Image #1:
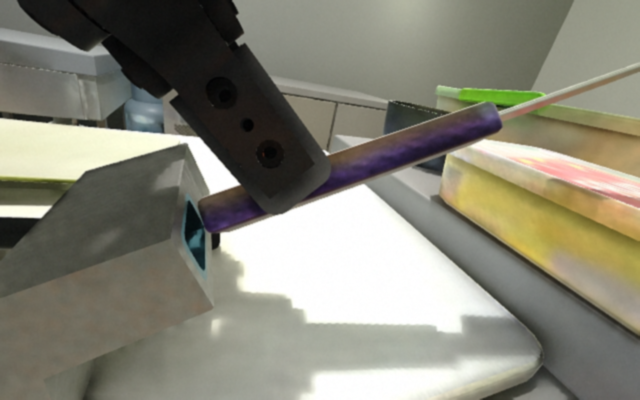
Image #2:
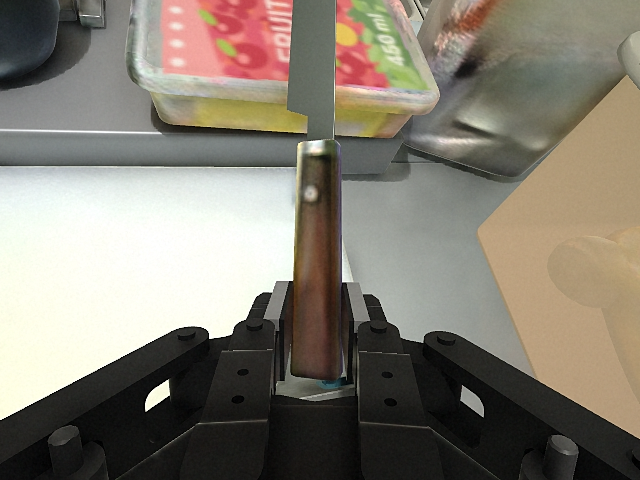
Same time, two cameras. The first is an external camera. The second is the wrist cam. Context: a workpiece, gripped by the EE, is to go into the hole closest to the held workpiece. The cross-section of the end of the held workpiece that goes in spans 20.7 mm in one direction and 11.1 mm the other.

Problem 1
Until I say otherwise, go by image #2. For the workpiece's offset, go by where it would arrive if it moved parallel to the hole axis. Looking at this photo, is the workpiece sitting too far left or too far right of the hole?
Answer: It's sitting too far left.

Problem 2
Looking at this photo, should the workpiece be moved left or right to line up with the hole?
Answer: It should be moved right.

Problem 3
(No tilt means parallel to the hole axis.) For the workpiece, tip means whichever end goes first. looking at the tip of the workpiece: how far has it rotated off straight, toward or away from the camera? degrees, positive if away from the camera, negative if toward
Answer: +2°

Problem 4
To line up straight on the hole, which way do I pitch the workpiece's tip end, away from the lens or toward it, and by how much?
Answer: Toward the lens, 2°

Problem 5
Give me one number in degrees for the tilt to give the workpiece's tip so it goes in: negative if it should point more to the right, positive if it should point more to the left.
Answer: -6°
